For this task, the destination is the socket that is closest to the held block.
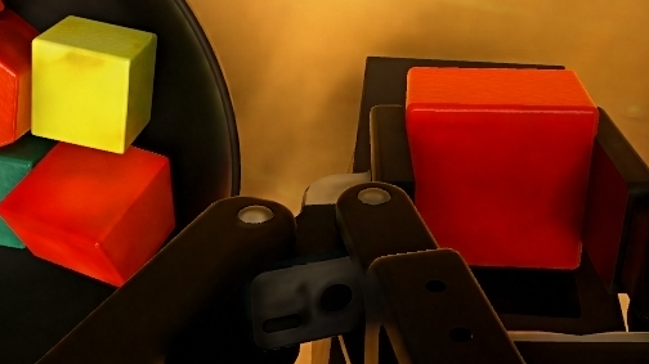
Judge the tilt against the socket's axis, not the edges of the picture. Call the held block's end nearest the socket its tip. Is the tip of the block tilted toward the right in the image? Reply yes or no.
yes
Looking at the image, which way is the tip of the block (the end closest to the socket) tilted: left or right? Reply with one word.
right
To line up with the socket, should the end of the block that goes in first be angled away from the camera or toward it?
away
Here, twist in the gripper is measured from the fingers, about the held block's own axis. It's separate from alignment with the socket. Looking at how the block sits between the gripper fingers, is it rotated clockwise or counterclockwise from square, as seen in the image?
Clockwise
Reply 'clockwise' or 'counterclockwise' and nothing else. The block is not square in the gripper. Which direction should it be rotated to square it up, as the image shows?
counterclockwise
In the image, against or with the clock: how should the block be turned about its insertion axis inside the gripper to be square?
against the clock
